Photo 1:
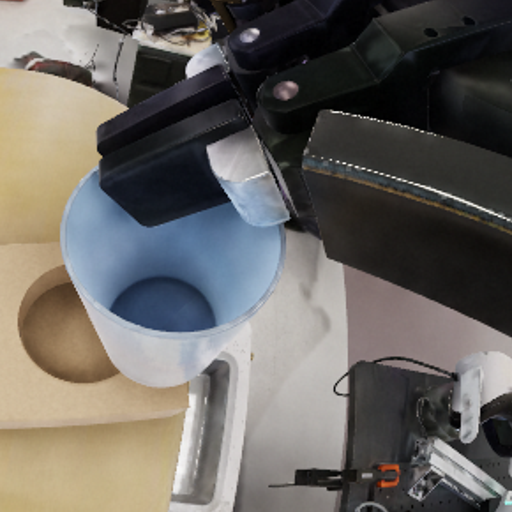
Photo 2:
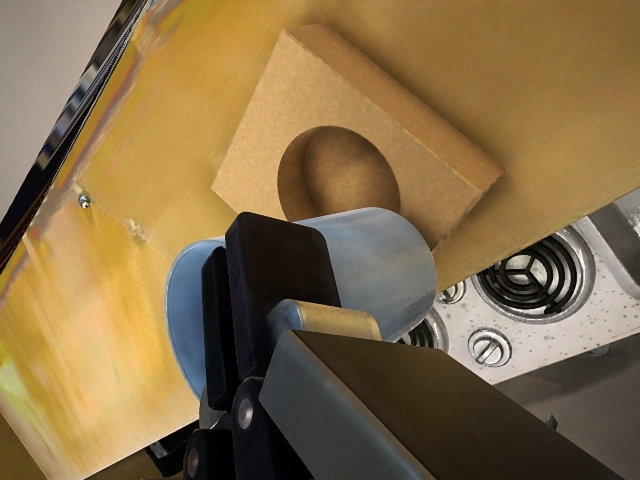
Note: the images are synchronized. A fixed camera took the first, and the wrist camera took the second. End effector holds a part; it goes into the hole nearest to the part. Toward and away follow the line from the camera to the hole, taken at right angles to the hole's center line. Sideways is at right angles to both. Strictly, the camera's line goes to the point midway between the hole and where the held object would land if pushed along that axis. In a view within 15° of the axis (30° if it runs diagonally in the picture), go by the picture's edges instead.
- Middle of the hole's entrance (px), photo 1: [82, 319]
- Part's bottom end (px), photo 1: [161, 329]
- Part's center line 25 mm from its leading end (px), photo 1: [165, 301]
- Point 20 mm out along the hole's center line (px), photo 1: [86, 297]
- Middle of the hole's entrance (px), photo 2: [335, 196]
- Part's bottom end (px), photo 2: [380, 270]
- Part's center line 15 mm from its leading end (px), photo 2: [352, 283]
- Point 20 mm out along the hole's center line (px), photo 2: [301, 216]
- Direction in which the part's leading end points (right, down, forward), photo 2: [0.65, -0.21, 0.73]
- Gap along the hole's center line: 4.0 mm
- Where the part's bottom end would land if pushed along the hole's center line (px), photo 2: [385, 265]
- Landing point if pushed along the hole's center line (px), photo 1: [158, 333]
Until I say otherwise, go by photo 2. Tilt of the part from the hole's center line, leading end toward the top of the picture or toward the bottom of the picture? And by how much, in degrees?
Down, 11°
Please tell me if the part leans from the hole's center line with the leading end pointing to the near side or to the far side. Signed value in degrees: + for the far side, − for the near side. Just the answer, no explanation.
-2
